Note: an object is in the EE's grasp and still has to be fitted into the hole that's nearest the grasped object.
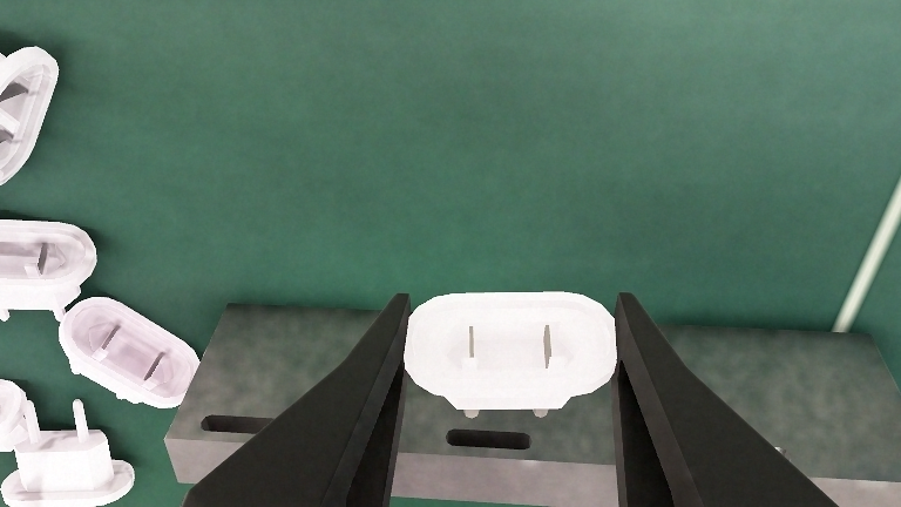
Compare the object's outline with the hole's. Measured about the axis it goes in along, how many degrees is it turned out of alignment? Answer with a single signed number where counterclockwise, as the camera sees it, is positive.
+4 degrees

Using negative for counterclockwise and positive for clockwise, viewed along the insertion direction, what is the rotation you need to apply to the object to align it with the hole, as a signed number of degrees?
+4°

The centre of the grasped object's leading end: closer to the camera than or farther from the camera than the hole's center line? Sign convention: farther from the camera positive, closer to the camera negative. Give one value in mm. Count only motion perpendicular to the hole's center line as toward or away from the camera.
-2.4

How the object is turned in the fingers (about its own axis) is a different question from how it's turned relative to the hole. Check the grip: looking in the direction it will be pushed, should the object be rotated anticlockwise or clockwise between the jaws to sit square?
It should be rotated clockwise between the jaws.

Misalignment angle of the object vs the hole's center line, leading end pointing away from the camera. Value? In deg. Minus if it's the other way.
+18

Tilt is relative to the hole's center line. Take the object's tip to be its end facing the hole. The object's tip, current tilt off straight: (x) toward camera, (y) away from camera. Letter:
y

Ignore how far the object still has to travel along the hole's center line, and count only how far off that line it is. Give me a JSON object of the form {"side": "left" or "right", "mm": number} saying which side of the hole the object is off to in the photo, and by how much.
{"side": "right", "mm": 4.2}

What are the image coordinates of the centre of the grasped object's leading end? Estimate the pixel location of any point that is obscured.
[505, 413]

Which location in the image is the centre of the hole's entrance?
[488, 439]

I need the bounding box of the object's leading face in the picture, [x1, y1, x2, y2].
[465, 405, 547, 420]

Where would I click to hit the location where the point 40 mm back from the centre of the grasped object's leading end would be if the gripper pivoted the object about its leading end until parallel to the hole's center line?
[512, 293]

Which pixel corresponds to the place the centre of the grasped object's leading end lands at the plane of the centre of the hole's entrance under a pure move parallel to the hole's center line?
[503, 447]
